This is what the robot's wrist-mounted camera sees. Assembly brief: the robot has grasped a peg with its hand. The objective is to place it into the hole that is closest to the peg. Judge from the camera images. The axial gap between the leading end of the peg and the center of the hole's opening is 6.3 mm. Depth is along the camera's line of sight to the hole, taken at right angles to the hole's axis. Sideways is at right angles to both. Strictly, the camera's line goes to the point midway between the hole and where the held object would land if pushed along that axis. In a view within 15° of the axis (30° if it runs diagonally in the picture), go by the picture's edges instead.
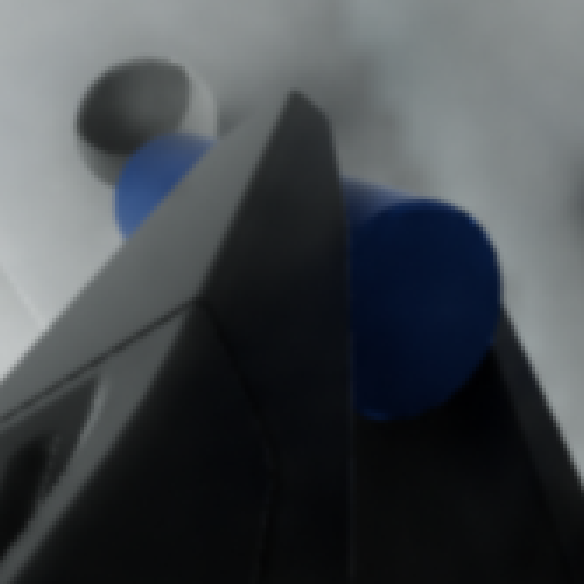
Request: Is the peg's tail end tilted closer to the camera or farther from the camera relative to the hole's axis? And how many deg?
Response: 7 deg closer
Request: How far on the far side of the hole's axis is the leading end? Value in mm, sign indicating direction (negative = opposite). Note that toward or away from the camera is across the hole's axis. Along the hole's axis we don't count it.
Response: 7.5
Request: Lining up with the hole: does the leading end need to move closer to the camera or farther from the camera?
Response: closer
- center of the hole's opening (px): (147, 126)
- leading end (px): (179, 200)
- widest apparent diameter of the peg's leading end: 137 px
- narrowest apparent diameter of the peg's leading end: 126 px
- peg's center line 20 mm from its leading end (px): (248, 233)
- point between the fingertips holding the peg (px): (328, 190)
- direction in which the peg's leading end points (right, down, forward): [-0.36, -0.21, 0.91]
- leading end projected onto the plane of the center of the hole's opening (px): (168, 180)
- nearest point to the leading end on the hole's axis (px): (157, 143)
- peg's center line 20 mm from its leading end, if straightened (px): (223, 277)
